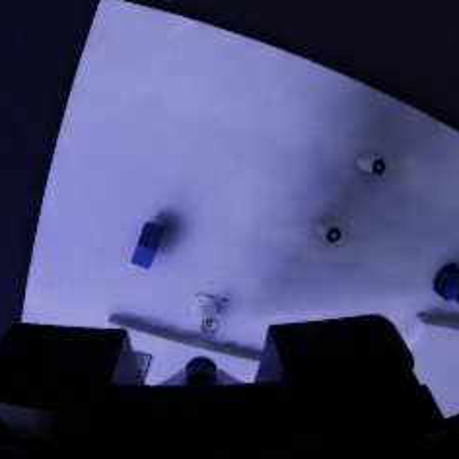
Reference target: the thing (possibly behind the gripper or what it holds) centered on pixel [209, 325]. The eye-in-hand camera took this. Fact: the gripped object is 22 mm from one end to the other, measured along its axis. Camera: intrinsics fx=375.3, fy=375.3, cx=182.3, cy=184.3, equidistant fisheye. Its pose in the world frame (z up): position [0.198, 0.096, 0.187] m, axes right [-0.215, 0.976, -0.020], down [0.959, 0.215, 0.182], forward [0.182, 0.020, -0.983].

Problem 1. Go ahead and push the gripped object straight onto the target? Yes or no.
No. Tilt the gripped object's rear end 9 degrees to the far side, pivoting on its leading end. Move the gripped object 5 mm right and 7 mm to the near side. Then guide it straight on.
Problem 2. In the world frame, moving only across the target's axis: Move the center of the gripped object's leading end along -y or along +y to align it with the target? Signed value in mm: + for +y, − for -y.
3
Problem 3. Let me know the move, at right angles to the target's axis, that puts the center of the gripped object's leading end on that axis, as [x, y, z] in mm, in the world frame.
[-8.6, 2.8, 0.0]
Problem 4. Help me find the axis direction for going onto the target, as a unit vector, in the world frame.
[0.00, 0.00, -1.00]
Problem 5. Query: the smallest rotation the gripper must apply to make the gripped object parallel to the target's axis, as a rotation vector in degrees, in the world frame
[-2, 9, 0]
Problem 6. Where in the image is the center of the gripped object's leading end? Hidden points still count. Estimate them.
[201, 369]
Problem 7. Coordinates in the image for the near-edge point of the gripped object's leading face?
[200, 355]
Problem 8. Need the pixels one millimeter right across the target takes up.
2.0
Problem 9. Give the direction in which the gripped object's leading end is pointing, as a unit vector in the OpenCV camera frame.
[0.03, -0.02, 1.00]
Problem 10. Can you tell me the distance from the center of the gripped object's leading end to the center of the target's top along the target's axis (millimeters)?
26 mm
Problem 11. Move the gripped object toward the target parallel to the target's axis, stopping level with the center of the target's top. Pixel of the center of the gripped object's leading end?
[199, 338]
